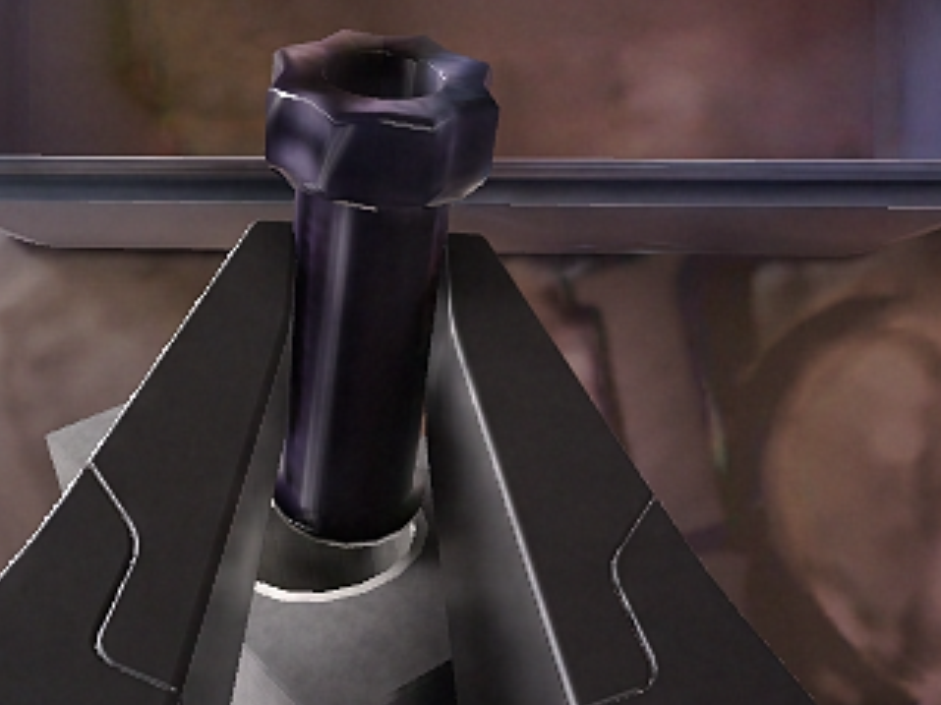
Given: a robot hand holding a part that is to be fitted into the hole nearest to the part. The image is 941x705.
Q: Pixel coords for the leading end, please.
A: (346, 496)

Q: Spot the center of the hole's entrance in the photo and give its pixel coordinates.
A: (326, 537)

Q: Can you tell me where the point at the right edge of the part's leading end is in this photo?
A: (422, 493)

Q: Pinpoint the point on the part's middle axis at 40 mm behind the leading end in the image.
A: (378, 140)

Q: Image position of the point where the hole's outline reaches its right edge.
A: (414, 521)

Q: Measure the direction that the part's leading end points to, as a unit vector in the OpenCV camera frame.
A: [-0.07, 0.79, 0.62]

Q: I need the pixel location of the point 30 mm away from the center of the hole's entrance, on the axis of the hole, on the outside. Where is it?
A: (278, 269)

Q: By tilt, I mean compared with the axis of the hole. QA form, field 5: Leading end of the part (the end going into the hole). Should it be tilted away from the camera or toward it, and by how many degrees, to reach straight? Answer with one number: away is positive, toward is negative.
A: -10°

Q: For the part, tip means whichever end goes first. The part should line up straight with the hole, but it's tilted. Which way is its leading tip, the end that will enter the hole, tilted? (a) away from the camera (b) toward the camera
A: a

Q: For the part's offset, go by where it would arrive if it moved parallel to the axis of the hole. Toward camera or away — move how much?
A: 2.5 mm toward the camera.

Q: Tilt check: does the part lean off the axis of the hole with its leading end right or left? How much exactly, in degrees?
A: left, 11 degrees

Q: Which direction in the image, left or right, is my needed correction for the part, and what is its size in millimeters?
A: Left, 2.8 mm
